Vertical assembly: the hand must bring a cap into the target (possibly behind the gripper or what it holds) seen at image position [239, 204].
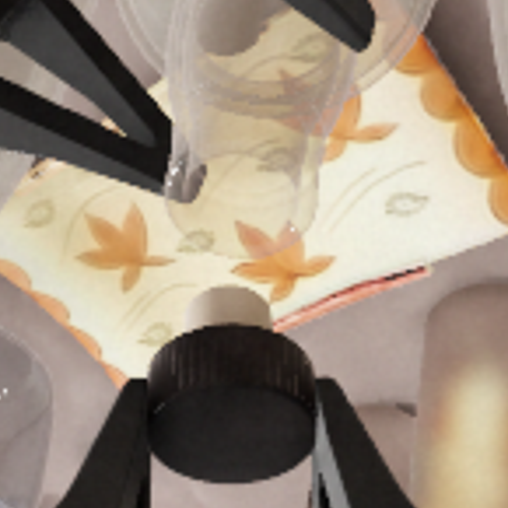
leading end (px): (228, 312)
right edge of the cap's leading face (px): (271, 314)
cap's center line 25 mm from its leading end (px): (231, 427)
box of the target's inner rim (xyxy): [181, 156, 298, 248]
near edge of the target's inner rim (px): (245, 156)
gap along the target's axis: 26 mm
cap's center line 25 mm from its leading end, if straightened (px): (212, 424)
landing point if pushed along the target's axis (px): (241, 215)
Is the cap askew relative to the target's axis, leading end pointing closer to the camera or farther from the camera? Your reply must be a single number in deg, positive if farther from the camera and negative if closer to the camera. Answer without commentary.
-1
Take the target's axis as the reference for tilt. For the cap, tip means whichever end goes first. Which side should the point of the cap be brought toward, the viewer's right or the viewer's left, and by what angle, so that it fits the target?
The viewer's right, 7°
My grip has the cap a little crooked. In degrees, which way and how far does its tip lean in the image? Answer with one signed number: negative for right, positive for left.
7°
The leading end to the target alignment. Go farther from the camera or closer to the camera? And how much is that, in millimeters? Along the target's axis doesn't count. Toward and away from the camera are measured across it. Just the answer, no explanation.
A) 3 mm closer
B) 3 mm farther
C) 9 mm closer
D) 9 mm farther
A
